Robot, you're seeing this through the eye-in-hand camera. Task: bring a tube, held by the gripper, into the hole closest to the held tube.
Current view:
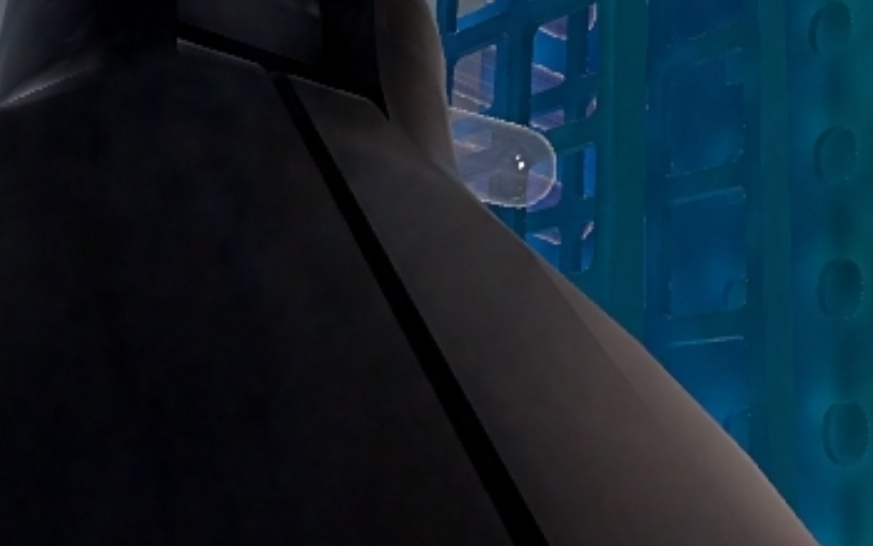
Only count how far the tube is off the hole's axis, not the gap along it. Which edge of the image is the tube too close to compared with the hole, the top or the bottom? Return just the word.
top
